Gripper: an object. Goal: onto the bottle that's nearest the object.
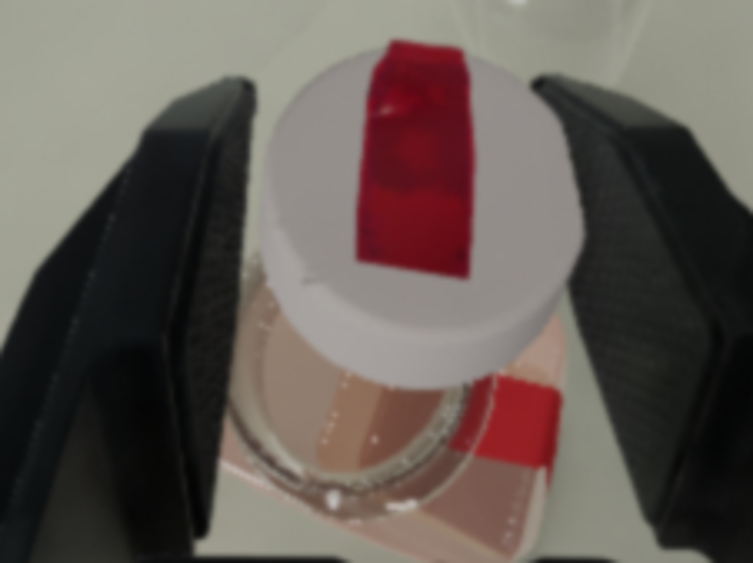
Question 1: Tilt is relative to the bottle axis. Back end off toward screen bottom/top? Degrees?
Toward screen top, 5°

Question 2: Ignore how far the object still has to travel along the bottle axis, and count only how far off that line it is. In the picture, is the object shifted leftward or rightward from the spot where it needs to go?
It's shifted rightward.

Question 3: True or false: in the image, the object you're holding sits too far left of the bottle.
False

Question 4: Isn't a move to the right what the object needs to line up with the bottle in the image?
No

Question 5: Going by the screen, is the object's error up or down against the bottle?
The error is up on the screen.

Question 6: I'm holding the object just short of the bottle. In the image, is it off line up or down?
up

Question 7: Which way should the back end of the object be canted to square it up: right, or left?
It should be canted left.

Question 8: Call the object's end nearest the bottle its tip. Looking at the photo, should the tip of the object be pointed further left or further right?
It should be pointed further right.

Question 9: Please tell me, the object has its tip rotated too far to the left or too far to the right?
Too far to the left.
